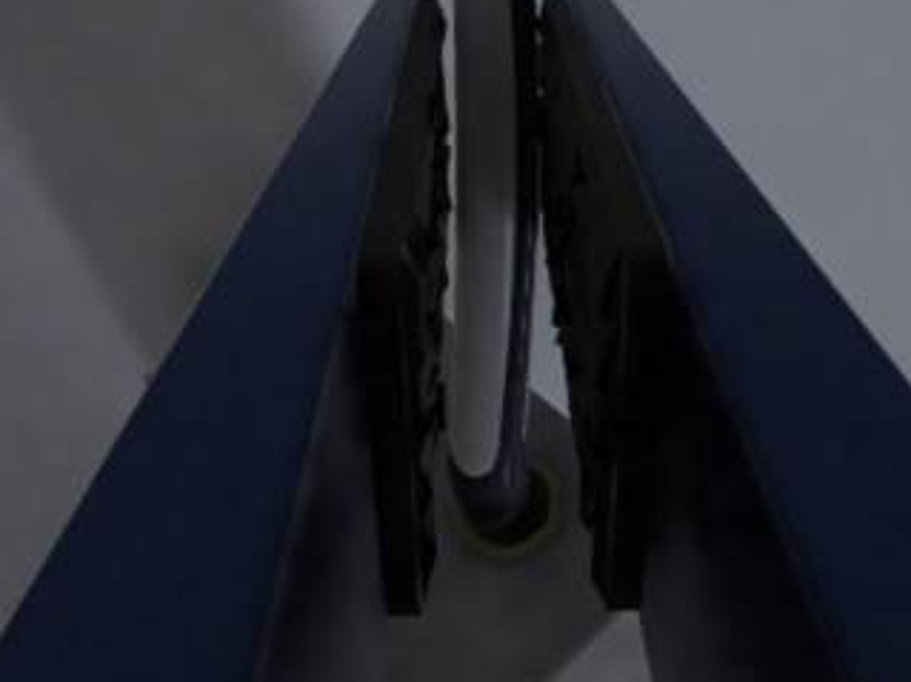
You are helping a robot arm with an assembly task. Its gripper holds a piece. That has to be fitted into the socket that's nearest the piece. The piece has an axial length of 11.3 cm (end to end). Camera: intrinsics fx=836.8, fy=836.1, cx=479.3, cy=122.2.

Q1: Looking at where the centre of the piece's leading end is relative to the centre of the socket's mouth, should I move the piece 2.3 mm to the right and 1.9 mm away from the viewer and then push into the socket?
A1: No. Swing the piece's tail end 15° to the left, pivoting on its leading end. Then make that move, and push it straight in.
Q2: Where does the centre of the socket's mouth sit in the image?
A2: [506, 503]
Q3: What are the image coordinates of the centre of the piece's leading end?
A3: [487, 504]
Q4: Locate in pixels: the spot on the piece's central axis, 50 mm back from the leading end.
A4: [490, 157]
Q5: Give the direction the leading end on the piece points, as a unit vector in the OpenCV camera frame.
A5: [0.00, 0.91, 0.41]
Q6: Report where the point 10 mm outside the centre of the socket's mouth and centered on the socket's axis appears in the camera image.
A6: [487, 453]
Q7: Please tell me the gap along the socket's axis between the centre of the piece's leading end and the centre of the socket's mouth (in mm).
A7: 3.7 mm
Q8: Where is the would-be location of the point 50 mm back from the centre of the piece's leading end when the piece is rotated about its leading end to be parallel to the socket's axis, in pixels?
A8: [365, 187]
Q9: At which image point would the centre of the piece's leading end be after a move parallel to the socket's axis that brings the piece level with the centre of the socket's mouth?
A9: [494, 522]
